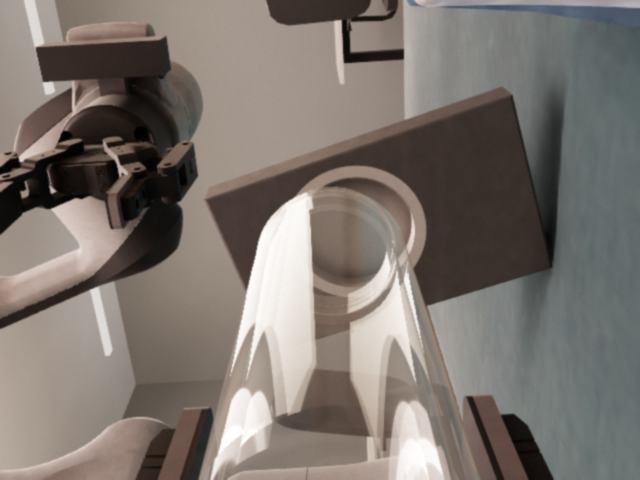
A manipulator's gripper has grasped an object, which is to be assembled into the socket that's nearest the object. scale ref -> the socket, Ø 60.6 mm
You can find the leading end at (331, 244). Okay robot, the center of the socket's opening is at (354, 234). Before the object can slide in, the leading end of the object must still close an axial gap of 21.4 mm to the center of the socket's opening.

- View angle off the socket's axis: 24°
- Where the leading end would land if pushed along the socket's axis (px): (330, 227)
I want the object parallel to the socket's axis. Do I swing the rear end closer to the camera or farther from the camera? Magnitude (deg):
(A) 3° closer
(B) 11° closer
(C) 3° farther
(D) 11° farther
C
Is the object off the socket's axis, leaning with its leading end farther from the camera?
Yes
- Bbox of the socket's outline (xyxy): [295, 177, 414, 286]
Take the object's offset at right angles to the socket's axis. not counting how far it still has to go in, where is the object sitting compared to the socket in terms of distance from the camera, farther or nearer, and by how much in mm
nearer, 5 mm
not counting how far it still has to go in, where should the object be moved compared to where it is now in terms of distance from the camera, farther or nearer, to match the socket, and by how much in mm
farther, 5 mm
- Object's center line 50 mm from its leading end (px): (332, 288)
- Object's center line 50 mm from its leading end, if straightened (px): (334, 295)
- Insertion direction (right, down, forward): [-0.01, -0.40, 0.91]
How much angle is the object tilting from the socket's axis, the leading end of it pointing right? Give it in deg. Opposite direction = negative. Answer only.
0
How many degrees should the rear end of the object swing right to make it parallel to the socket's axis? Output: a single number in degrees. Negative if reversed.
0
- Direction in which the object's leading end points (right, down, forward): [0.01, -0.35, 0.94]
